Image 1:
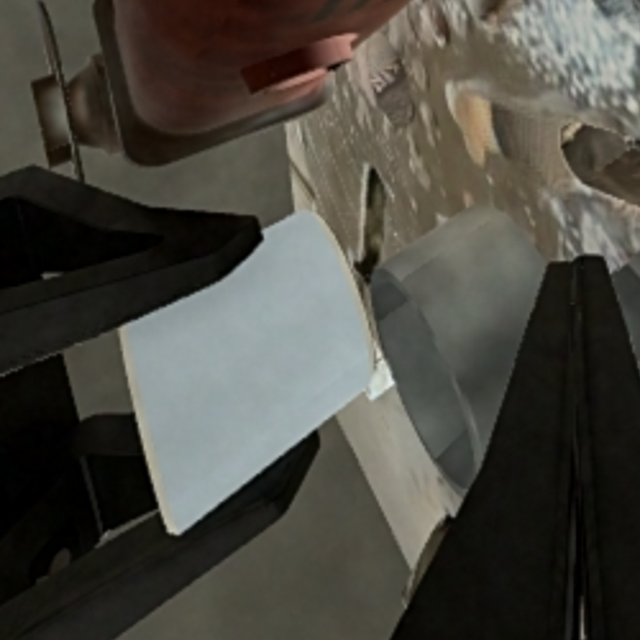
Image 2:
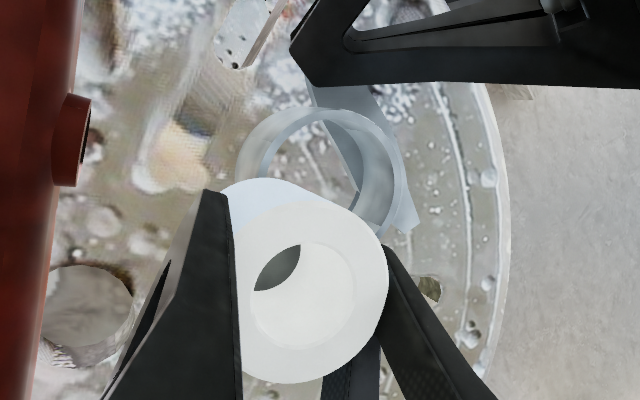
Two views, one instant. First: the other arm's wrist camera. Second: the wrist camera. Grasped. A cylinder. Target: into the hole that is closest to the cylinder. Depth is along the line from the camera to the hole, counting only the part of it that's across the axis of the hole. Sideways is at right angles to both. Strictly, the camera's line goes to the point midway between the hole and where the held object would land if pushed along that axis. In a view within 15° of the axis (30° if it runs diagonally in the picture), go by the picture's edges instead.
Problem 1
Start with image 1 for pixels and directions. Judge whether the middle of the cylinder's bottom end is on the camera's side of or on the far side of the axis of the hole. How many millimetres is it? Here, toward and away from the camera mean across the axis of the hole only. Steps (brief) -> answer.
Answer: Image 1: leading end at (339, 290), hole at (419, 377)
Image 2: leading end at (260, 250), hole at (332, 189)
Let g be the gap along the axis, d the offset away from image 1's camera, and s the offset downward in image 1
s ≈ -20.7 mm
In image 1 it looks 6.6 mm out along the axis: 0.97 g + 0.23 d + 0.02 s = 6.6
In image 2 it looks 19.7 mm across the axis (down is positive): 0.87 d - 0.48 s = 19.7
Solving: g = 4.6 mm, d = 11.2 mm
Answer: far side, 11.2 mm

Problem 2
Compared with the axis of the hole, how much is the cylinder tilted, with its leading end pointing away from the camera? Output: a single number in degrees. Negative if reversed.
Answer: 0

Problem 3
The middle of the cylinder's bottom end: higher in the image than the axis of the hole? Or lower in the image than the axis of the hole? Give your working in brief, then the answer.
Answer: Leading end at (339, 290), hole at (419, 377)
Gap along the axis ≈ 4.6 mm
Pushed straight in, it lands at (361, 275)
Its miss has a component of 119.1 px up in the image
Scale that way ≈ 5.75 px/mm
Offset = 119.1 / 5.75 = 20.7 mm
Answer: higher
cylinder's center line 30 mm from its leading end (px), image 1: (158, 405)
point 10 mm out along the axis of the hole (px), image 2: (348, 196)
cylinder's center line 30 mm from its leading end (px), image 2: (301, 292)
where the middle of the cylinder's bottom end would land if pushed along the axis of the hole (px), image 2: (255, 245)

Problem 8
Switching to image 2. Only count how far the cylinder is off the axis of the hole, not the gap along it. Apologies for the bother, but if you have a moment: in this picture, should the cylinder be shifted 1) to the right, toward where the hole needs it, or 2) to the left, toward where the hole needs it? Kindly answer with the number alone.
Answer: 1

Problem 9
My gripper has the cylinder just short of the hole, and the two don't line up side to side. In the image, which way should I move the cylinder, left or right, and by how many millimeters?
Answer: Right, 19.9 mm

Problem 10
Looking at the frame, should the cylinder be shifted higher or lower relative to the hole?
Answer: Higher
